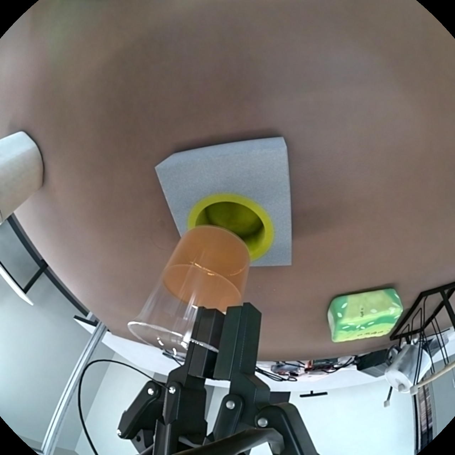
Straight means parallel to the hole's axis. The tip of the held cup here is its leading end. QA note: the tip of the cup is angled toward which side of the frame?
Right
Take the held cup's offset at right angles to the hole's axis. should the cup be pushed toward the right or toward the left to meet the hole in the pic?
toward the right
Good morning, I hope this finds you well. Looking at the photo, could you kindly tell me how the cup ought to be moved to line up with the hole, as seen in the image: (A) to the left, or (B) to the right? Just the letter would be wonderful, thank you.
B
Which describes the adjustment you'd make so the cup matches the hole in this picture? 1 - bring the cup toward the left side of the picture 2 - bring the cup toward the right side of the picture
2
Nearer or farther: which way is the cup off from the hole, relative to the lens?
Farther
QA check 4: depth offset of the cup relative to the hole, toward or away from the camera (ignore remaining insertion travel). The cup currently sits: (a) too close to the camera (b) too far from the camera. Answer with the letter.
b
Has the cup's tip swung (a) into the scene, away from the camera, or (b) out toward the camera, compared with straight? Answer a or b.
b
